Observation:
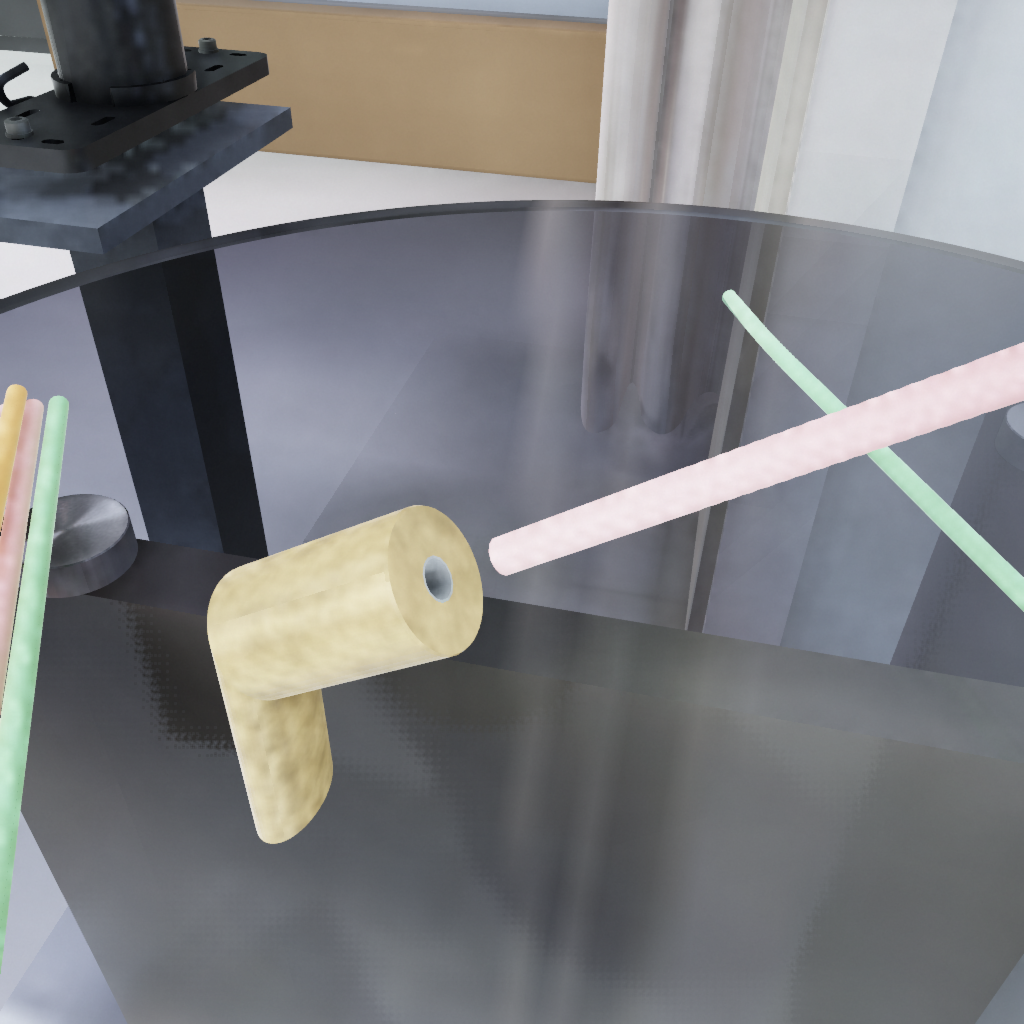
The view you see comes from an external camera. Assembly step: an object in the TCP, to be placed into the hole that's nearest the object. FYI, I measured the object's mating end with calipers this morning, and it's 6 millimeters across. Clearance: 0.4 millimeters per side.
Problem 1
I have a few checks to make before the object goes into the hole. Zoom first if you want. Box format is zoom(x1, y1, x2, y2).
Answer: zoom(410, 380, 740, 710)
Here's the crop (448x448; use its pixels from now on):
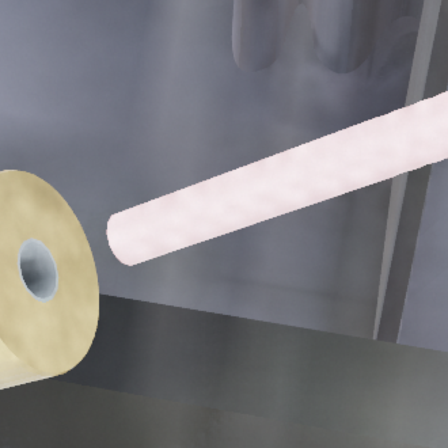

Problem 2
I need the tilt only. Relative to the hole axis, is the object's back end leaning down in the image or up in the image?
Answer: up

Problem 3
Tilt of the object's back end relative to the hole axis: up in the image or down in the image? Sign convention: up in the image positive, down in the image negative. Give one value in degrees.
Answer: 2.2

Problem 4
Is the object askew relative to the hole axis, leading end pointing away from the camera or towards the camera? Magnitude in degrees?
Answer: away, 3.1°

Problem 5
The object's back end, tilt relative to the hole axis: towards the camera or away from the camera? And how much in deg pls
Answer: towards, 3.1°

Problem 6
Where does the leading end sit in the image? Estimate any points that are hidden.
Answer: (124, 239)

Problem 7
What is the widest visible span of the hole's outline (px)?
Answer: 58 px

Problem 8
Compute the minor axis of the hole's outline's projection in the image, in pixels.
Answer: 33 px

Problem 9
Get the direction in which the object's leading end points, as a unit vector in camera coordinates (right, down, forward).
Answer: [-0.79, 0.30, 0.54]

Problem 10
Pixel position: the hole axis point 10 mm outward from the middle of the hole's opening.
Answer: (109, 248)

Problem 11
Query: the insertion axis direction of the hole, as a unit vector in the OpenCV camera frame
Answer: [-0.83, 0.27, 0.50]

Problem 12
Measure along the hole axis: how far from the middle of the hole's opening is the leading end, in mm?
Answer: 12.4 mm

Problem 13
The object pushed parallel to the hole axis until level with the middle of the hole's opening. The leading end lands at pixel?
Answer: (35, 266)
